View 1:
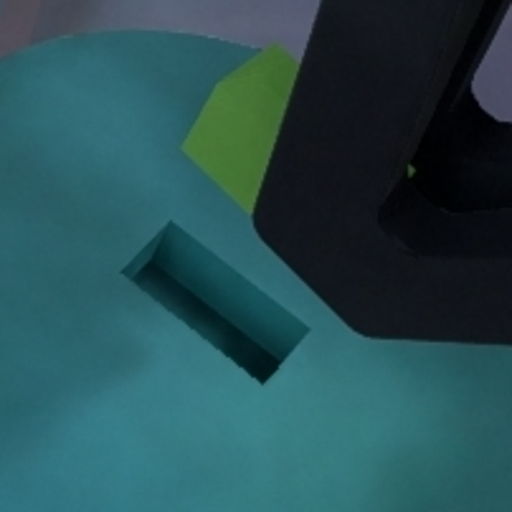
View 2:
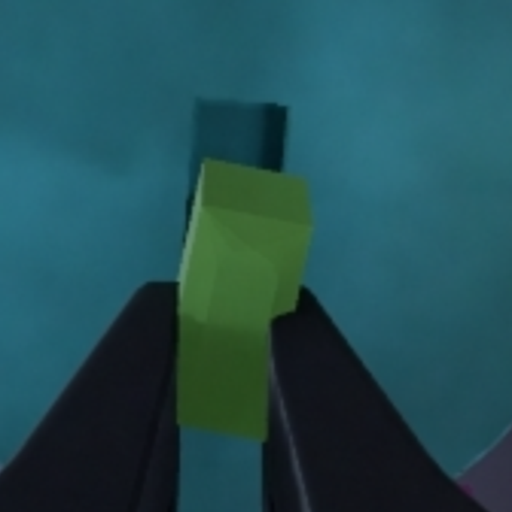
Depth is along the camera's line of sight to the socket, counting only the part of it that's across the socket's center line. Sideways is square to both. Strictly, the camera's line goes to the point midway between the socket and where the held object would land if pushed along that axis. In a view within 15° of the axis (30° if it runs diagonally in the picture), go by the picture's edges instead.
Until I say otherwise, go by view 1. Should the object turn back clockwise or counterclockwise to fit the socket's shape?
counterclockwise

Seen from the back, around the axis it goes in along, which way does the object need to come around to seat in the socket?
Counterclockwise
